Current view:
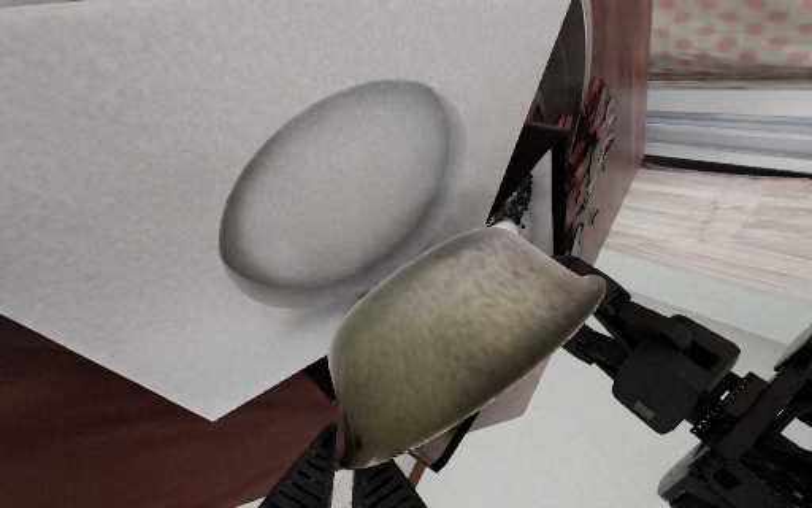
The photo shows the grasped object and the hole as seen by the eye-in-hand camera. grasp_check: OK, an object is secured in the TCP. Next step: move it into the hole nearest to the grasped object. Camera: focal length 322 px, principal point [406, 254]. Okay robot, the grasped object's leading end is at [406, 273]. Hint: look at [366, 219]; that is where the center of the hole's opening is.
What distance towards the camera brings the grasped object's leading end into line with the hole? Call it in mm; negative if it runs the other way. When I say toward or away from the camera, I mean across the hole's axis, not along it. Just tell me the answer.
32.3
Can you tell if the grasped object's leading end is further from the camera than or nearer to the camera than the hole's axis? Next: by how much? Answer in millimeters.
32.3 mm further
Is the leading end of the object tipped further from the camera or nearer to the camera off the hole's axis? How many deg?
18° nearer
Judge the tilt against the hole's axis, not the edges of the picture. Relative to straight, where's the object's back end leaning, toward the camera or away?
It's leaning away from the camera.
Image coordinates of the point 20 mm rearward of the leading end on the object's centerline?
[435, 315]
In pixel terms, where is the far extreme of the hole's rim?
[403, 265]
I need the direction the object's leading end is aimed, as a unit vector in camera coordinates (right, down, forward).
[-0.56, -0.81, 0.18]
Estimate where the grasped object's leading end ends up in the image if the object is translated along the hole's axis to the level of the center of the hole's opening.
[393, 257]
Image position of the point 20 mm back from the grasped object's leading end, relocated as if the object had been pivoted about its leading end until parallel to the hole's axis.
[437, 310]
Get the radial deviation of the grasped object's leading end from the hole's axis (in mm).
32.3
